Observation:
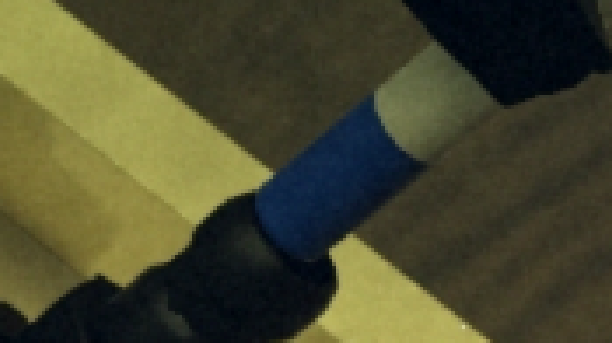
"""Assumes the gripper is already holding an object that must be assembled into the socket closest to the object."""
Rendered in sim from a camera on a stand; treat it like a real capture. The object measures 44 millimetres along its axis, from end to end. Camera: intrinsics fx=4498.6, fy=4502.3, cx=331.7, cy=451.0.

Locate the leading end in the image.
(285, 226)

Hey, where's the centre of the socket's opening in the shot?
(293, 242)

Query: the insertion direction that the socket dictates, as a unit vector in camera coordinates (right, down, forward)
[-0.72, 0.59, 0.37]

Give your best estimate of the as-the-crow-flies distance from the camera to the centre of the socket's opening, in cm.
42.1 cm

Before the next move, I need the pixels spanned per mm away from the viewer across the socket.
3.7

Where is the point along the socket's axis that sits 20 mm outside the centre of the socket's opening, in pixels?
(448, 109)

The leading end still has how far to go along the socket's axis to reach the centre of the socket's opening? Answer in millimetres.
1.1 mm

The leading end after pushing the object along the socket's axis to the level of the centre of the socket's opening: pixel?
(276, 233)

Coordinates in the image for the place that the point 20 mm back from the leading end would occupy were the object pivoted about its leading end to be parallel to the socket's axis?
(441, 92)

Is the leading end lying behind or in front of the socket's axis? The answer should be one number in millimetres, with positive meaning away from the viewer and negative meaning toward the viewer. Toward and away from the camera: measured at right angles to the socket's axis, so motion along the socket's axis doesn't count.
-1.9

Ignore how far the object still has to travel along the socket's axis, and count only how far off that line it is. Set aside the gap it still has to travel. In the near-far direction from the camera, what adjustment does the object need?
Move it farther from the camera.

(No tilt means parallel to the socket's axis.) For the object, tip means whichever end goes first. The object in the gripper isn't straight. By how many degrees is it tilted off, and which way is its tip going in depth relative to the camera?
10.1°, tip away from the camera

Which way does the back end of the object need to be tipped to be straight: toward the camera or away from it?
The back end needs to be tipped away from the camera.

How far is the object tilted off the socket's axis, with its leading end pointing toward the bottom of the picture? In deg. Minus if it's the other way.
-1.0

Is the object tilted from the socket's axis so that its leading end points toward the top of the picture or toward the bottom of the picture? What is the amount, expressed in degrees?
Up, 1.0 degrees

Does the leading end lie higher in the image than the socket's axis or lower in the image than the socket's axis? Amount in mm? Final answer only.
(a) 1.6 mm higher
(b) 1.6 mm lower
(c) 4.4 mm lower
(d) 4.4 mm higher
a

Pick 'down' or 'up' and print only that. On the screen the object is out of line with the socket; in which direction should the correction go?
down
